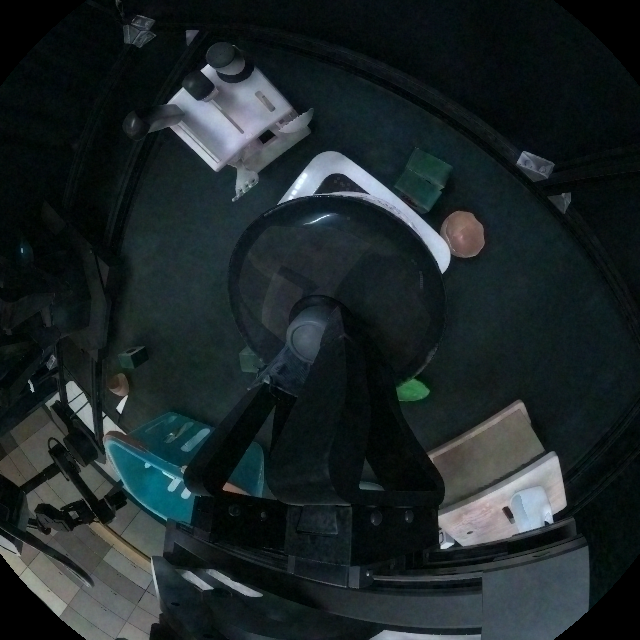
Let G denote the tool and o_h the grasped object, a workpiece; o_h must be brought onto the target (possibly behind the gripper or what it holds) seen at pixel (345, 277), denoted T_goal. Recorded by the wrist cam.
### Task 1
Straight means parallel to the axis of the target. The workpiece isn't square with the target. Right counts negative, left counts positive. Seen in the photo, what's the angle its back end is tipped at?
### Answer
6°

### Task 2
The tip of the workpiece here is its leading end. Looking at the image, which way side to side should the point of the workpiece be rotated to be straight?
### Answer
Left

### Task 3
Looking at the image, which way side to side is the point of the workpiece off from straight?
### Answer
Right

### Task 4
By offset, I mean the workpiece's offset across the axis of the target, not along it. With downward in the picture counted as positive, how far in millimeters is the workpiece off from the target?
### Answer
+8.8 mm

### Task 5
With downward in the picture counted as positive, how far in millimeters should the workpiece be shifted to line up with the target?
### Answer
-8.8 mm

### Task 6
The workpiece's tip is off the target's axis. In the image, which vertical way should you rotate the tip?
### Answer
Down

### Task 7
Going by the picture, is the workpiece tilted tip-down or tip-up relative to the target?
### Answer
tip-up

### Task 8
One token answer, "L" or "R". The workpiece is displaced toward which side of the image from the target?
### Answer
L

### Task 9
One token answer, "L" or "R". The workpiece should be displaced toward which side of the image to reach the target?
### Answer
R

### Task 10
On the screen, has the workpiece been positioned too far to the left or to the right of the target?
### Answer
It has been positioned too far to the left.
